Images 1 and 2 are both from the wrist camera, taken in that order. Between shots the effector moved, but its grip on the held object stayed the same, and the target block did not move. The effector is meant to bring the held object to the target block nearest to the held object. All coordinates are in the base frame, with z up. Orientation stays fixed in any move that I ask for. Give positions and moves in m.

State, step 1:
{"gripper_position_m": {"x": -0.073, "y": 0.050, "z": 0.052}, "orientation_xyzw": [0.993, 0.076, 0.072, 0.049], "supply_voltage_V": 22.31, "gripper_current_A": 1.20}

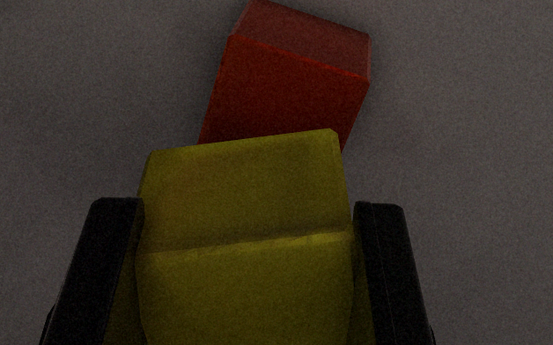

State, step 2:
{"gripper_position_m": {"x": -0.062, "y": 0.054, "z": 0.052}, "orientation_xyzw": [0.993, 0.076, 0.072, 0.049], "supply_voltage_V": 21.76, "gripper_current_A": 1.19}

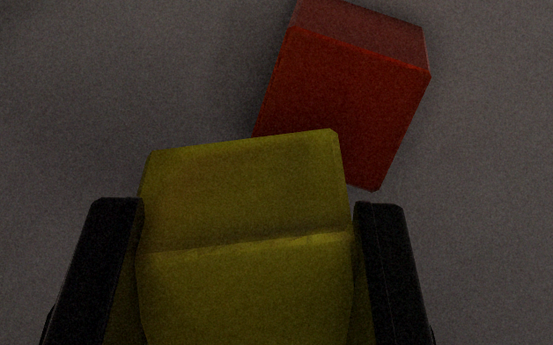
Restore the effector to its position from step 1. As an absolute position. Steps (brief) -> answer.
Now at {"x": -0.062, "y": 0.054, "z": 0.052}
Move by {"x": -0.011, "y": -0.004, "z": 0.000}
x: -0.062 - 0.011 = -0.073
y: 0.054 - 0.004 = 0.050
z: 0.052 + 0.000 = 0.052
Answer: {"x": -0.073, "y": 0.050, "z": 0.052}
